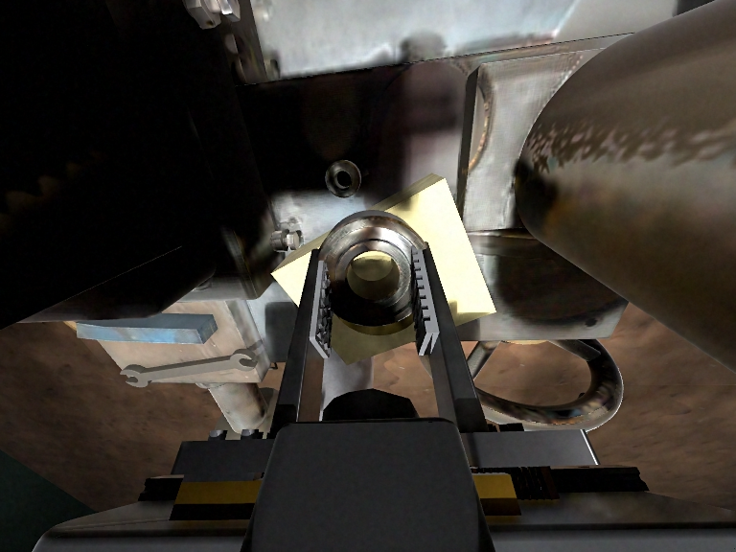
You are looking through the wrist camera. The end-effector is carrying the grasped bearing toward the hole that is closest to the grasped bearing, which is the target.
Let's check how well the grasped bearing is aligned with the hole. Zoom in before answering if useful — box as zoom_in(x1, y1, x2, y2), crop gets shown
zoom_in(140, 40, 430, 330)
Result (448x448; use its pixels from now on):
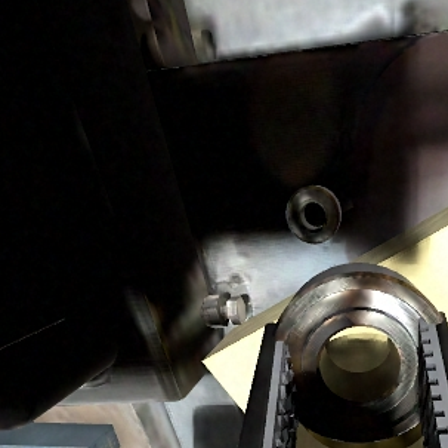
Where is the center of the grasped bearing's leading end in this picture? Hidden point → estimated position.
(358, 341)
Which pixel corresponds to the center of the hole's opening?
(365, 400)
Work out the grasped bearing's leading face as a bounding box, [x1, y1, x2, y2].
[282, 262, 434, 408]
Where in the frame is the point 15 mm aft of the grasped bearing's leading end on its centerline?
(359, 357)
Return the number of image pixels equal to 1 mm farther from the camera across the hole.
2.3
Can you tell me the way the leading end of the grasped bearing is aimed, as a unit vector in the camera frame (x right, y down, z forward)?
[-0.01, -0.37, 0.93]
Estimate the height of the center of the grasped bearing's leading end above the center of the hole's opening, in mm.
3.3
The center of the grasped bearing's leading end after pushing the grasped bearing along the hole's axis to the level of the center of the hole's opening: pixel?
(358, 337)
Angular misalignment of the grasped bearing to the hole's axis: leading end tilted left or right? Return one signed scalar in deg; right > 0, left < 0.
-4
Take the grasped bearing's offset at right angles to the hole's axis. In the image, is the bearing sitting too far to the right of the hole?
No
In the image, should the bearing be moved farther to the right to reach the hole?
Yes
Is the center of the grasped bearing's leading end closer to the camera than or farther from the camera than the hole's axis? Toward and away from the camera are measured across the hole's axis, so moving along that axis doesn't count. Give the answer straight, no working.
Closer
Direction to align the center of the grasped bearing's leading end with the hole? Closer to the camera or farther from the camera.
Farther
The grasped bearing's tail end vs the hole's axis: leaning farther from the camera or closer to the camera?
Closer
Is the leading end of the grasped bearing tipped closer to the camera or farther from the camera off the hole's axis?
Farther
